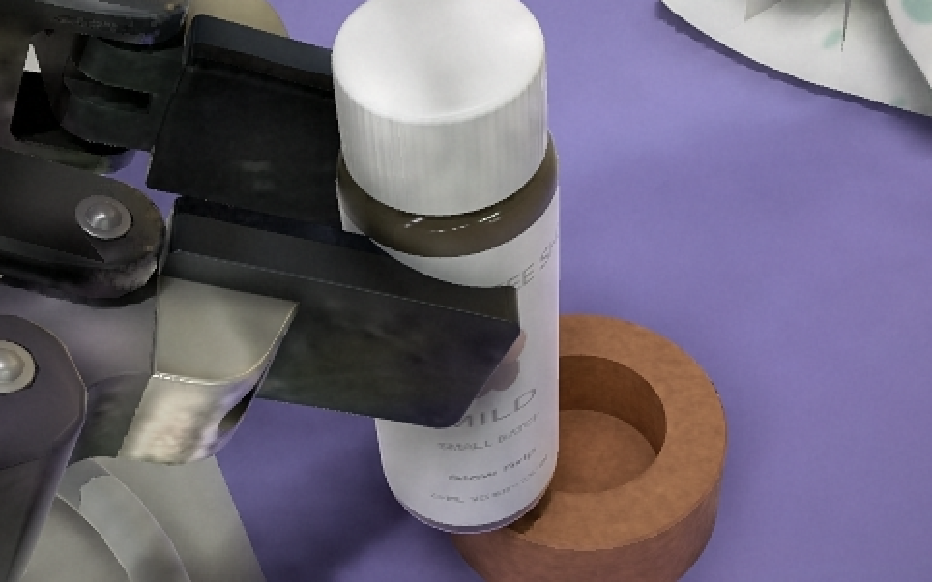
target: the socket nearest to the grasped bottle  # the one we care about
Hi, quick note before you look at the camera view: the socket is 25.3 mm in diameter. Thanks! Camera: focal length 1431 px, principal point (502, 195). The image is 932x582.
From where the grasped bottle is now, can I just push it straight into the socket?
No. Tilt the grasped bottle's top 4 degrees away from the viewer, pivoting on its bottom. Shift the grasped bottle 16 mm to the right and 12 mm away from the viewer. Then guide it straight in.
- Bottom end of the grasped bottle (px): (470, 461)
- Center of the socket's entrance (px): (580, 421)
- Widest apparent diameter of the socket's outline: 172 px
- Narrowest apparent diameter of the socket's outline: 138 px
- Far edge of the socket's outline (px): (577, 354)
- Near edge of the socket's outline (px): (583, 493)
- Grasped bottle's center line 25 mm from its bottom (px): (461, 353)
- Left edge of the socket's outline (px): (493, 422)
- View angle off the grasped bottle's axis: 32 degrees
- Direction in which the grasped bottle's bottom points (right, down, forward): [0.03, 0.67, 0.74]
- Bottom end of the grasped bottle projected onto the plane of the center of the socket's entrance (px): (472, 491)
